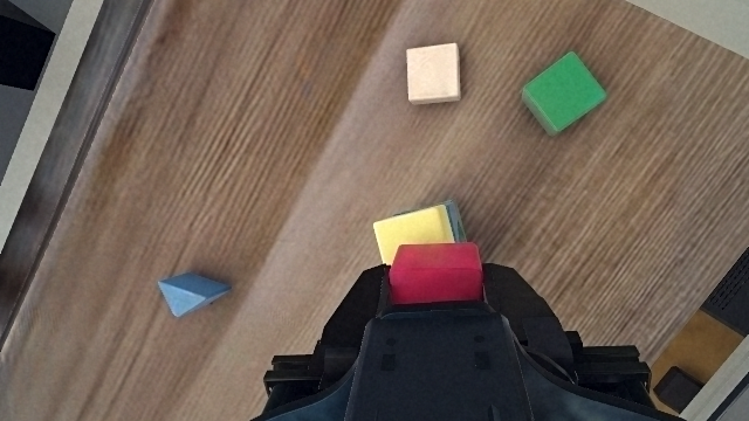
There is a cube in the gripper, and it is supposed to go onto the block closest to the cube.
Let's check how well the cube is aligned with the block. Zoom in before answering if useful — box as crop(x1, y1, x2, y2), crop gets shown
crop(320, 100, 610, 390)
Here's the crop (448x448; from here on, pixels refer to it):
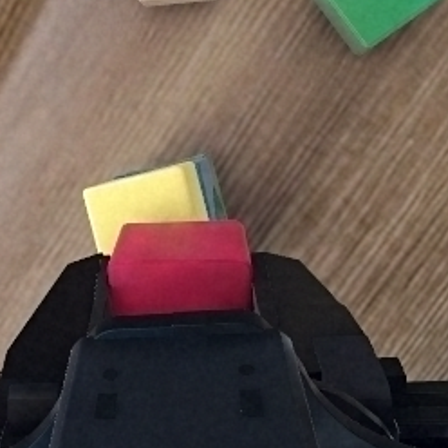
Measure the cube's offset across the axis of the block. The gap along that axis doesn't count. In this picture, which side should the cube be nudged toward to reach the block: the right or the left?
It should be nudged toward the left.
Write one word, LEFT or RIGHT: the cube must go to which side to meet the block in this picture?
LEFT
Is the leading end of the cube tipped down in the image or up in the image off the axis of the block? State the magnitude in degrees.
10° up
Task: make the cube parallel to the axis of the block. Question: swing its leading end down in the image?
yes
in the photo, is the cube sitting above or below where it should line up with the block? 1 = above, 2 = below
1
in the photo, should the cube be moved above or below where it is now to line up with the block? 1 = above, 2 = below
2
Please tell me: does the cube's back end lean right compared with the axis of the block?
yes
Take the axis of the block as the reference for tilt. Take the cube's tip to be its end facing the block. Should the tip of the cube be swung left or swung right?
It should be swung right.
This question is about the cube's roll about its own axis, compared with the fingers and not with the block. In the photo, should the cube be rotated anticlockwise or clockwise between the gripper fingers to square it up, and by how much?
It should be rotated 2° anticlockwise between the fingers.
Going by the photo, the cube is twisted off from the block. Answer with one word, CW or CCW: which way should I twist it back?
CCW
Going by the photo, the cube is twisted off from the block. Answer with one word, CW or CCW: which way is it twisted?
CW
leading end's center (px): [185, 275]
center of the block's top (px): [156, 282]
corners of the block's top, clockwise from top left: [81, 189], [179, 164], [234, 379], [134, 395]
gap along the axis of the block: 11.4 mm
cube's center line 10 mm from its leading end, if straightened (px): [179, 284]
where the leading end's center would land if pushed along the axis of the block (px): [190, 266]
